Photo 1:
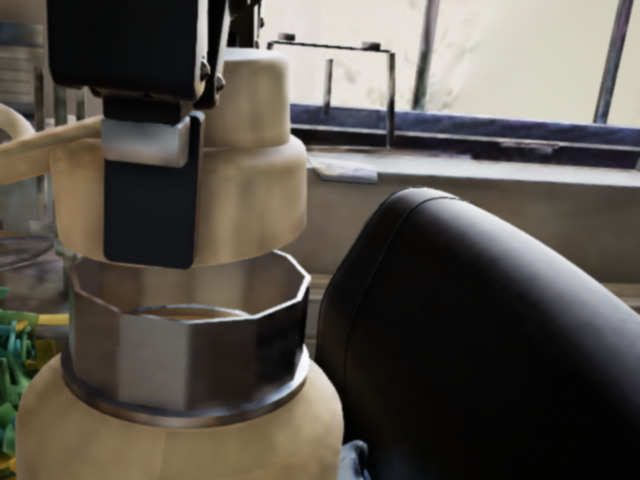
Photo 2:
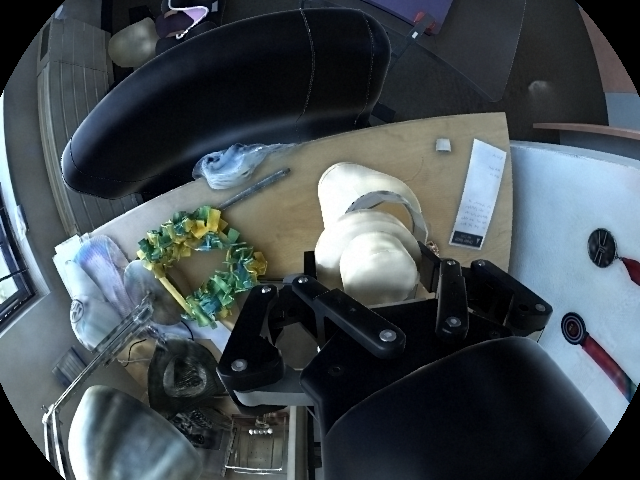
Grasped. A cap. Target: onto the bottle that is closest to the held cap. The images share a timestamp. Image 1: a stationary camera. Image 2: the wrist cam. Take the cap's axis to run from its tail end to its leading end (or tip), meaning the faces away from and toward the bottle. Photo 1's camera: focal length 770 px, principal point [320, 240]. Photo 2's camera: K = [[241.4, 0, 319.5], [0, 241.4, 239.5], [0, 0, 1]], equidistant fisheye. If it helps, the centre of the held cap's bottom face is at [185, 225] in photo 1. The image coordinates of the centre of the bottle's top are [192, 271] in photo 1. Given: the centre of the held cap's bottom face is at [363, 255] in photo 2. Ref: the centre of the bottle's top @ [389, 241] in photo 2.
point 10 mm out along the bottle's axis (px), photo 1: [193, 236]
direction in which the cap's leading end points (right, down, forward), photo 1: [-0.01, 0.95, 0.32]
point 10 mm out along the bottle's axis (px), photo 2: [393, 247]
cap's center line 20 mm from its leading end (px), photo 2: [370, 270]
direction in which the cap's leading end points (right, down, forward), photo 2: [-0.04, -0.45, 0.89]
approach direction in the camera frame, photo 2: [-0.04, -0.36, 0.93]
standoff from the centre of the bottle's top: 0.6 cm
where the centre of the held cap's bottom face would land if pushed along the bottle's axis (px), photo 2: [362, 251]
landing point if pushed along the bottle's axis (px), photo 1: [184, 243]
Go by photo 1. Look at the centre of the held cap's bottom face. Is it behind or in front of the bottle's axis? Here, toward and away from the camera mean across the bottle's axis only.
behind
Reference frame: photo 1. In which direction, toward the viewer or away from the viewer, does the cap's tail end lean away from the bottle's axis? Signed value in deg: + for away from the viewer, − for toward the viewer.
0.8
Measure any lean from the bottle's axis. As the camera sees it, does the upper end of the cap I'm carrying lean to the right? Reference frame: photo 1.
No
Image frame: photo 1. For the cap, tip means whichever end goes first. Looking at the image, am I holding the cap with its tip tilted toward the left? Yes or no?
No
